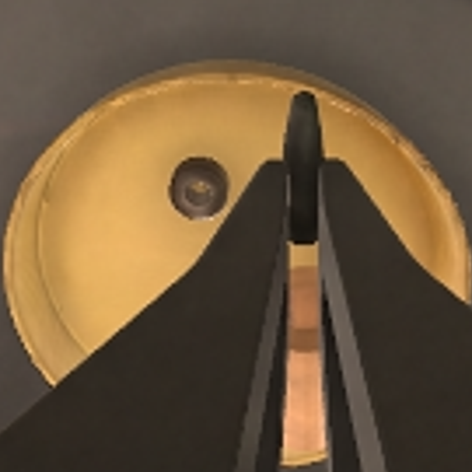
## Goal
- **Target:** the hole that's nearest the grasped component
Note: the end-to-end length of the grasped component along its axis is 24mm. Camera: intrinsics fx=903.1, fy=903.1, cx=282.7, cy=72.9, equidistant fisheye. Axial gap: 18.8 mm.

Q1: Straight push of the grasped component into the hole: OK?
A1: Not yet. Tilt the grasped component's tail end 5 degrees away from the viewer, pivoting on its leading end. Move the grasped component 0.4 cm away from the viewer. Then guide it straight in.

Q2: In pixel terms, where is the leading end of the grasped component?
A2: (303, 234)

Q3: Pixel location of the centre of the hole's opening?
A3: (305, 307)

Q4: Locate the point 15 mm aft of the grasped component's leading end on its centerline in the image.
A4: (303, 152)

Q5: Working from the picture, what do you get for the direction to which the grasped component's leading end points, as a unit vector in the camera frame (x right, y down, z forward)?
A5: [0.02, 0.80, 0.60]

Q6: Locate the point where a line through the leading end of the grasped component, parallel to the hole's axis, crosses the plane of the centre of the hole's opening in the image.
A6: (304, 326)

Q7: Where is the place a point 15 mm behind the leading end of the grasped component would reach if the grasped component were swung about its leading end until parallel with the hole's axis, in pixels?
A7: (302, 146)

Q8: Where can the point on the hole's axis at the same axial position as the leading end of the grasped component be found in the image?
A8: (305, 215)
